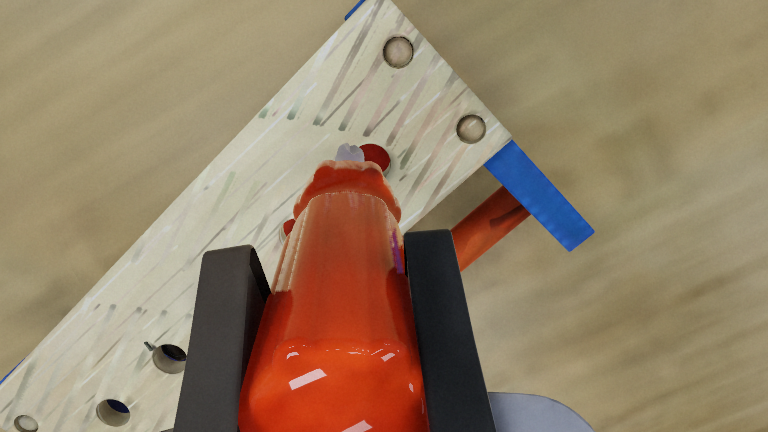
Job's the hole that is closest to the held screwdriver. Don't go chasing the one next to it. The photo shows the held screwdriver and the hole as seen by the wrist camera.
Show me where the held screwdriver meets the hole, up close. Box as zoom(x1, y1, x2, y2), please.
zoom(290, 70, 430, 210)
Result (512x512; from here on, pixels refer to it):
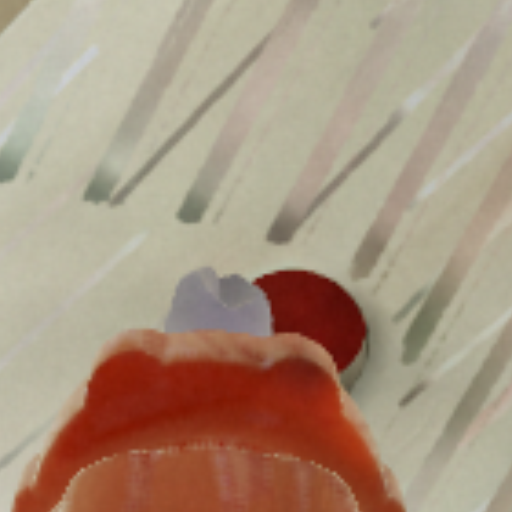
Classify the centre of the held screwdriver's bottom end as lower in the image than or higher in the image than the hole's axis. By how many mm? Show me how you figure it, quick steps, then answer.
Leading end at (215, 291), hole at (293, 341)
Gap along the axis ≈ 12.1 mm
Pushed straight in, it lands at (224, 263)
Its miss has a component of 78.4 px up in the image
Scale that way ≈ 9.8 px/mm
Offset = 78.4 / 9.8 = 8.0 mm
=> Higher, 8.0 mm
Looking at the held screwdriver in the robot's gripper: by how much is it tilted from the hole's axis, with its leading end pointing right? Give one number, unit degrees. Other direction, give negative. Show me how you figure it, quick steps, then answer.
Leading end at (215, 291)
50 mm back along its center line: (213, 466)
If it were straight, that would be at (166, 455)
The difference has a component of 47.1 px right
At about 14.21 px/mm, that's 47.1 / 14.21 = 3.3 mm
Its back end leans asin(3.3 / 50) = 4° that way, so its leading end points left
=> -4
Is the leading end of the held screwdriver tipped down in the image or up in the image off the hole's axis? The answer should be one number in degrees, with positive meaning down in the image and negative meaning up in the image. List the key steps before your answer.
Leading end at (215, 291)
50 mm back along its center line: (213, 466)
If it were straight, that would be at (166, 455)
The difference has a component of 11.4 px down in the image
At about 13.54 px/mm, that's 11.4 / 13.54 = 0.8 mm
Its back end leans asin(0.8 / 50) = 1° that way, so its leading end points up in the image
=> -1
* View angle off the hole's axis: 15°
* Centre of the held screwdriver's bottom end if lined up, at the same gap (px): (289, 374)
